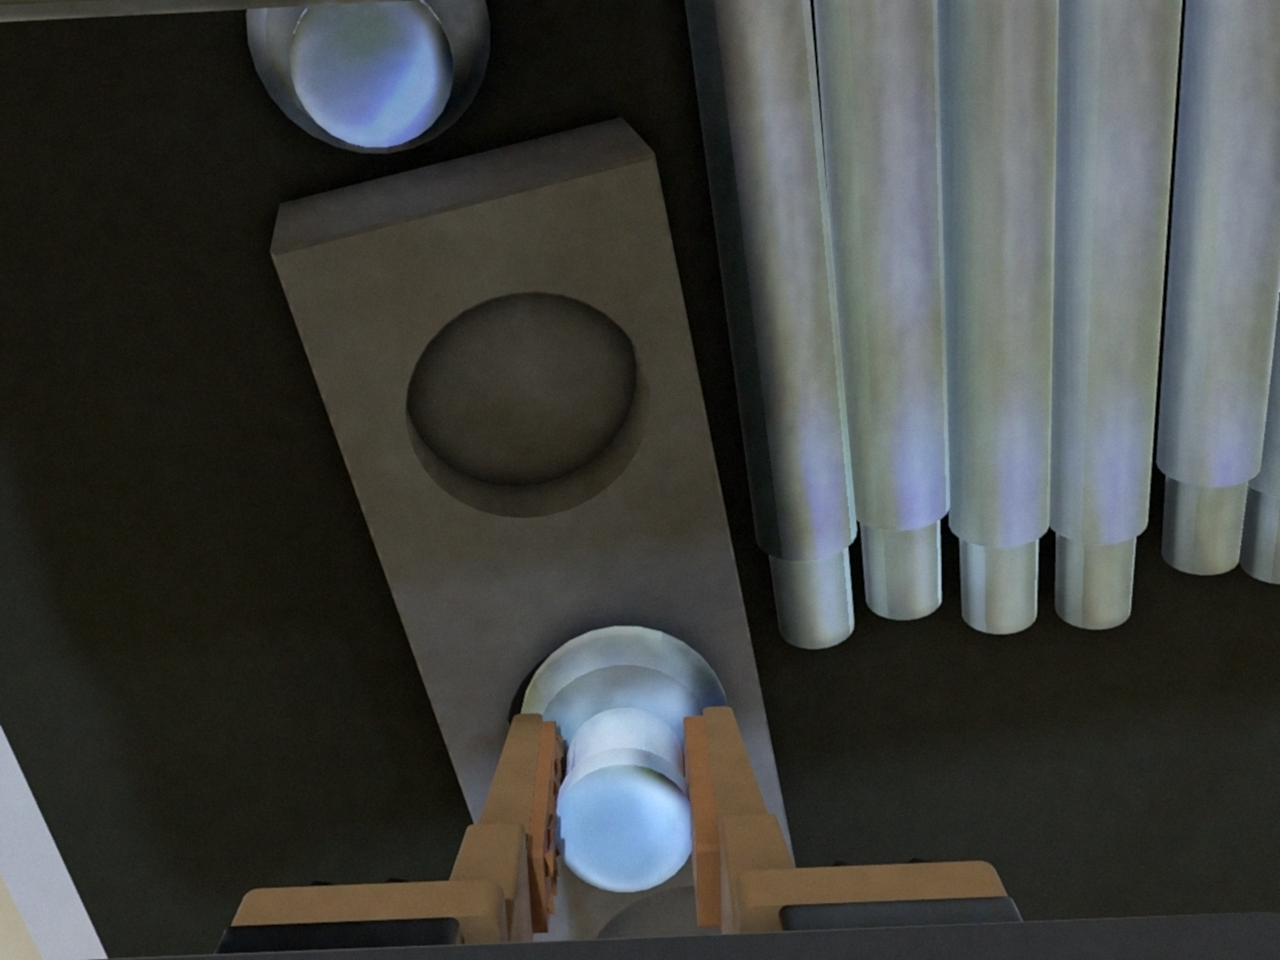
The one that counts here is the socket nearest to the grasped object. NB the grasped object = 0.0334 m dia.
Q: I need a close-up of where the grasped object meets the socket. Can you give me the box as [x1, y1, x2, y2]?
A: [330, 390, 900, 960]
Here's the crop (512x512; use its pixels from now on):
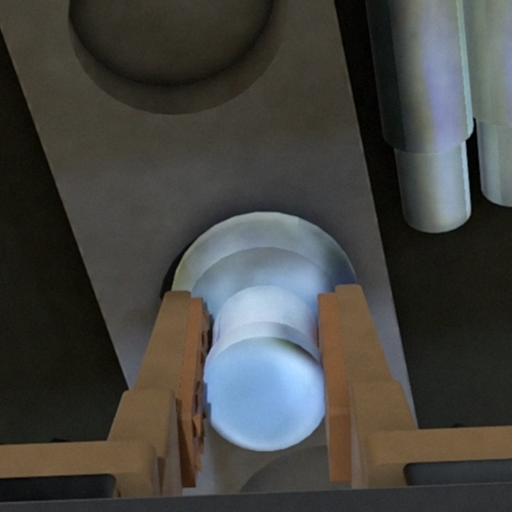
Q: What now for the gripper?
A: Tilt the grasped object's back end 7 degrees to the right and 14 degrees away from the viewer, pivoting on its leading end. Move the grasped object 1.5 mm to the left and 4.6 mm away from the viewer. Then guide it straight in.
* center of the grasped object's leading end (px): (265, 299)
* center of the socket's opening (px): (255, 295)
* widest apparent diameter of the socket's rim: 193 px
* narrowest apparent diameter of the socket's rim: 153 px
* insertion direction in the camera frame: [-0.19, -0.44, 0.88]
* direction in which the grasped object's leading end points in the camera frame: [-0.01, -0.25, 0.97]
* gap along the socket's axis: 7.7 mm
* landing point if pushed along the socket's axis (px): (257, 274)
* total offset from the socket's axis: 4.8 mm
